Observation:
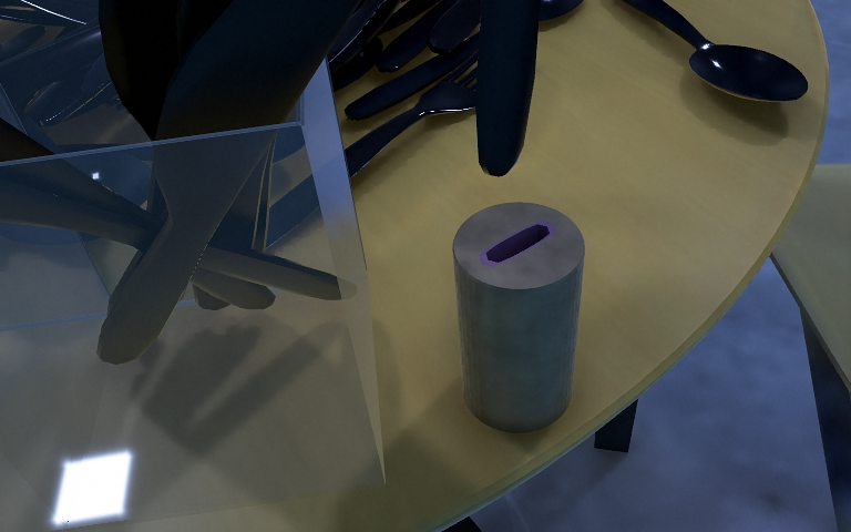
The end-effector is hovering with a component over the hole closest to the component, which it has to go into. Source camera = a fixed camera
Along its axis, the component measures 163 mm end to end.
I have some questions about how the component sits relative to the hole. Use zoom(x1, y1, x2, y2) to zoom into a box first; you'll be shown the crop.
zoom(340, 0, 780, 440)
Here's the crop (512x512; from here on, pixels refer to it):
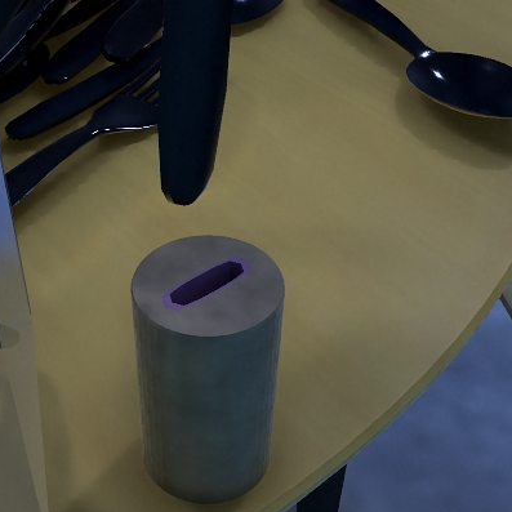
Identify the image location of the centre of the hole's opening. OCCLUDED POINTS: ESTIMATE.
(207, 282)
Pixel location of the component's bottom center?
(186, 199)
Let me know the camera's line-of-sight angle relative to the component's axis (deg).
49.5
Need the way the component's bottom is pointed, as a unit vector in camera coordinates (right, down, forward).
[0.04, 0.68, 0.73]
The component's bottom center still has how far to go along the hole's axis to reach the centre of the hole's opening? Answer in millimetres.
16 mm
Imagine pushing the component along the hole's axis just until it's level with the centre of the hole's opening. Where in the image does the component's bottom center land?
(187, 267)
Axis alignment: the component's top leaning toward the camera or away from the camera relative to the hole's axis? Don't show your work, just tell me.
toward
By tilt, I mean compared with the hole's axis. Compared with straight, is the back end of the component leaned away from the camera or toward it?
Toward the camera
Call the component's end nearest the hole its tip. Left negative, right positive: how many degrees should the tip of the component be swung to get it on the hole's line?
2.4°
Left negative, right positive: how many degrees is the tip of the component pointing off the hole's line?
-2.4°
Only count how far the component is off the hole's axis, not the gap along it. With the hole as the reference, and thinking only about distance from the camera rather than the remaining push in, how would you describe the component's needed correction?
Closer to the camera
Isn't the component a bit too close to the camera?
No
